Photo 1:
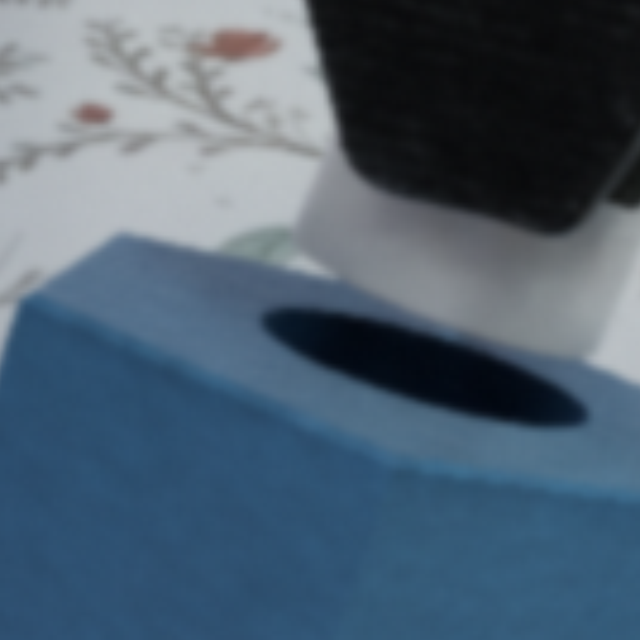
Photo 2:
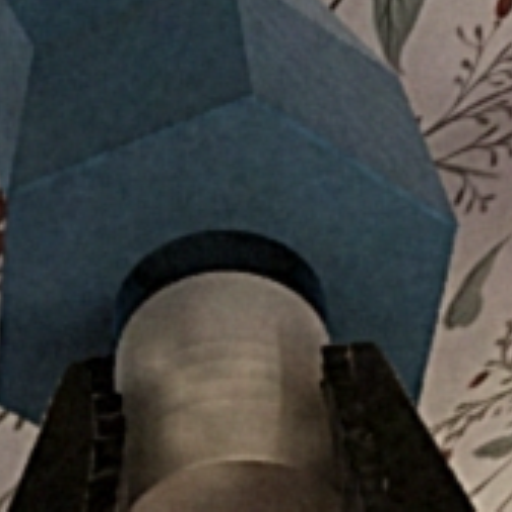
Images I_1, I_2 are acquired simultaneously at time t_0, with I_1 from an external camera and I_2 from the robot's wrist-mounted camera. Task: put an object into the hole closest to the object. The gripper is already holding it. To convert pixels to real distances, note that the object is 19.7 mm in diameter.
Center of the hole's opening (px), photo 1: [430, 367]
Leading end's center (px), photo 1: [448, 294]
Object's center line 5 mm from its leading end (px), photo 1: [478, 224]
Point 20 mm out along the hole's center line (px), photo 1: [530, 78]
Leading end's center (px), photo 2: [223, 363]
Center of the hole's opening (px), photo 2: [220, 319]
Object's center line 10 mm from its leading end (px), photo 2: [230, 453]
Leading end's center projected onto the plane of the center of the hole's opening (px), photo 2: [220, 322]
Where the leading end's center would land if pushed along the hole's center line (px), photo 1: [424, 365]
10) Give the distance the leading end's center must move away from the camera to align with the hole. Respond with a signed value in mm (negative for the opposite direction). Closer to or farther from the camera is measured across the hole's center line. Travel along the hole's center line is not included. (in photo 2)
-0.4
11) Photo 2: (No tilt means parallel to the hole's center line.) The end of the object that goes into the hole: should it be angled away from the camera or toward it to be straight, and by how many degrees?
Toward the camera, 4°
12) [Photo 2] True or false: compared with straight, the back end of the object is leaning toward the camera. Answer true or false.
true
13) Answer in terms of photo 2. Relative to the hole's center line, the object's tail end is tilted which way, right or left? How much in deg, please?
0°
